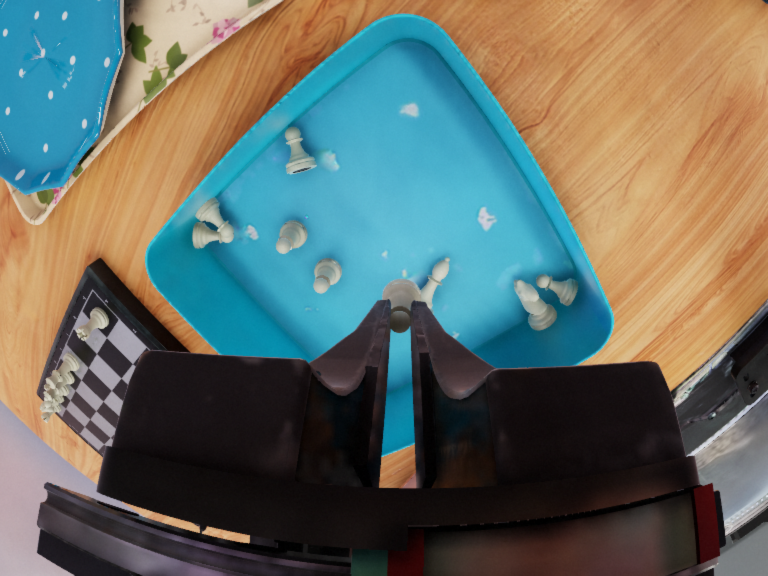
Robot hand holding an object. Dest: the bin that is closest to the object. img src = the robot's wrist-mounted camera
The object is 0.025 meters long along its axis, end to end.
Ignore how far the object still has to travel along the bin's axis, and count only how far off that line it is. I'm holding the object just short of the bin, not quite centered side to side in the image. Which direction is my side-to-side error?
Rightward.

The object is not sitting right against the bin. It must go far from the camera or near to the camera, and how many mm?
Far from the camera, by 8.6 mm.

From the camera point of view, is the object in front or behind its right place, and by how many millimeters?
In front, 8.6 mm

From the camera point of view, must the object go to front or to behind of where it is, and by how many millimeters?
To behind, 8.6 mm
